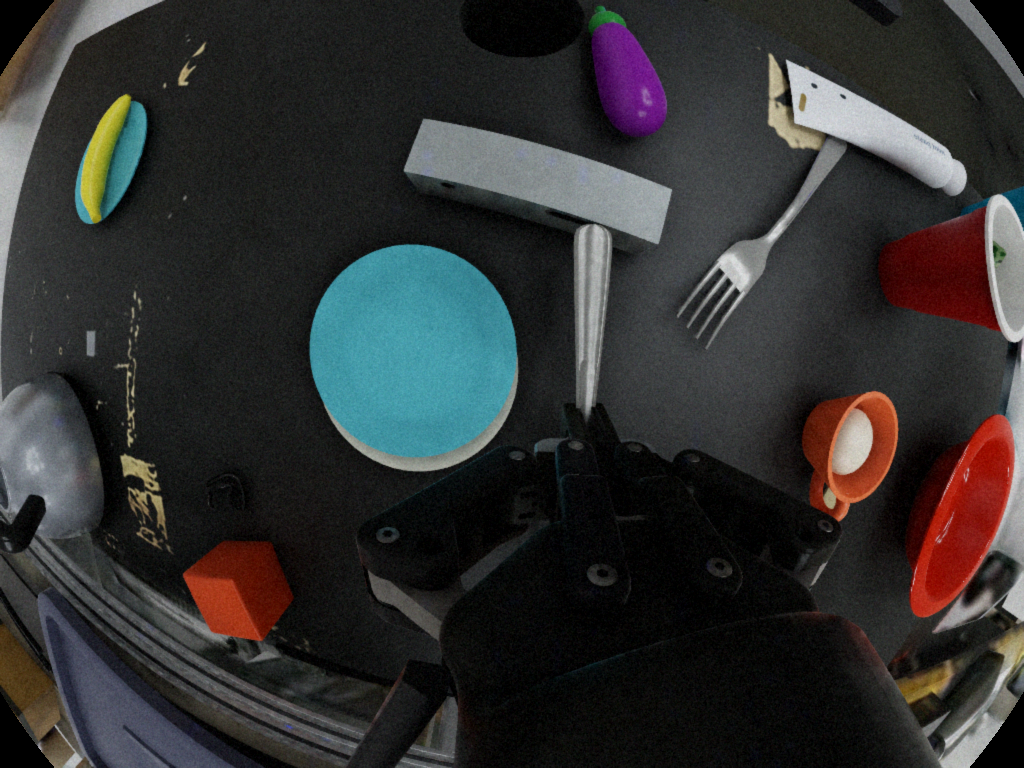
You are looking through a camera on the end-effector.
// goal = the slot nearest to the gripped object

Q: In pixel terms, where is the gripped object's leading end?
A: x=593, y=224
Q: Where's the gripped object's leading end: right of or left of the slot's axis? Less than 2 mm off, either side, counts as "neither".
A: Right
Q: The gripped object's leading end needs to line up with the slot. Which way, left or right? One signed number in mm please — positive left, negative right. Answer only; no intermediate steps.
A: 9
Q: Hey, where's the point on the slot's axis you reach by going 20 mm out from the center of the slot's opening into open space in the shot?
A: x=559, y=262
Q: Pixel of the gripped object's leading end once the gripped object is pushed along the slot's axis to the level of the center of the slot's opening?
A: x=595, y=220
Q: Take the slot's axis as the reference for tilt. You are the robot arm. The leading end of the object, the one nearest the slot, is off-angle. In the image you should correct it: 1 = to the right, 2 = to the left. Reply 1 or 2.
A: 1
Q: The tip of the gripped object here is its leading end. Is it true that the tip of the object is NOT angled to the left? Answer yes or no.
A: no
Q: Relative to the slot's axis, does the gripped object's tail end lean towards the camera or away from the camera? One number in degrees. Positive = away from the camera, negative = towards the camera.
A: -1
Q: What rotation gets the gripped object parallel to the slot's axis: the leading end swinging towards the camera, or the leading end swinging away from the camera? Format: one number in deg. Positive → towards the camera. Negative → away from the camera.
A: 1
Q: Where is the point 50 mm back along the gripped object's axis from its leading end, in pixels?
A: x=588, y=346
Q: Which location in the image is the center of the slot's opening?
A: x=572, y=219
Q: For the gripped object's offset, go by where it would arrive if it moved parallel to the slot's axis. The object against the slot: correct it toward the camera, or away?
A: away
